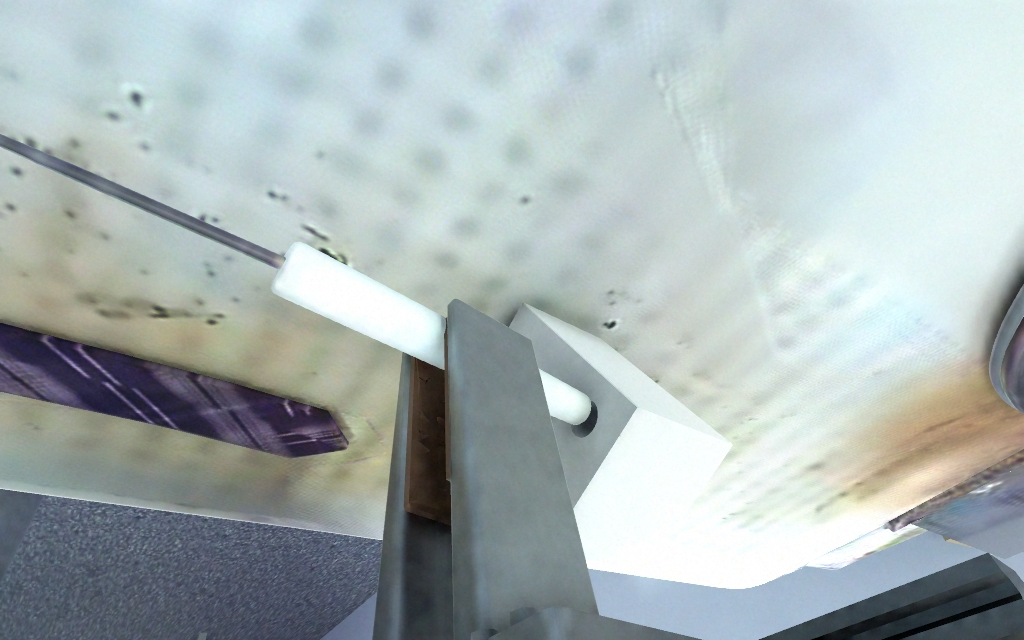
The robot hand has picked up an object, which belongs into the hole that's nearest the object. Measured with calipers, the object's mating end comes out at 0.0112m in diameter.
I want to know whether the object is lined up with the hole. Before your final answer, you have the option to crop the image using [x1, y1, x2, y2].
[530, 350, 630, 450]
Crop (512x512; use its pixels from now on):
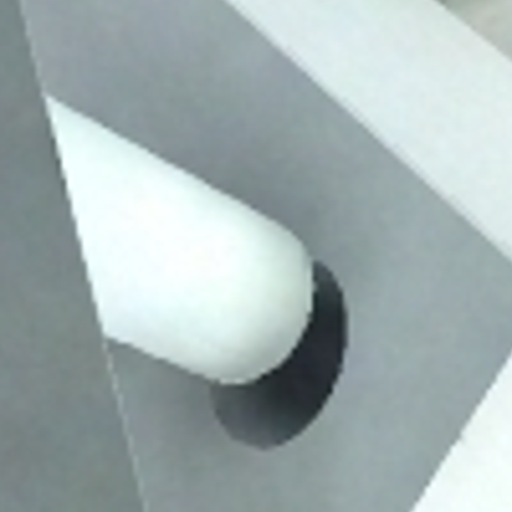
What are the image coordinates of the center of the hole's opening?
(276, 350)
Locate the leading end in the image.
(264, 311)
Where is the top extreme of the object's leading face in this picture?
(295, 234)
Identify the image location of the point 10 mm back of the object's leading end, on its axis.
(146, 254)
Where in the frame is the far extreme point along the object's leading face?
(214, 293)
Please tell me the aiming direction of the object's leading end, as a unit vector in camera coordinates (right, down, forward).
[0.76, 0.42, 0.50]
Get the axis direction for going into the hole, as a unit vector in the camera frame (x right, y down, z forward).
[0.79, 0.35, 0.50]
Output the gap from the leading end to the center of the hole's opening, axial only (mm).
0
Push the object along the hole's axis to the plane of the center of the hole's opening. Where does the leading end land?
(268, 312)
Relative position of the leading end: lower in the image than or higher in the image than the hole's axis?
higher
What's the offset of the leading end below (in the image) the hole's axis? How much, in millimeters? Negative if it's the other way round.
-2
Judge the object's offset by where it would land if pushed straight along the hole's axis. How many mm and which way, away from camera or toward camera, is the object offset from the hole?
2 mm away from the camera.
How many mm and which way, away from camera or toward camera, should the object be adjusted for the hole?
2 mm toward the camera.
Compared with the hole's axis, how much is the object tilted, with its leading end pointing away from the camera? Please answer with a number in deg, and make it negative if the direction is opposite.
1
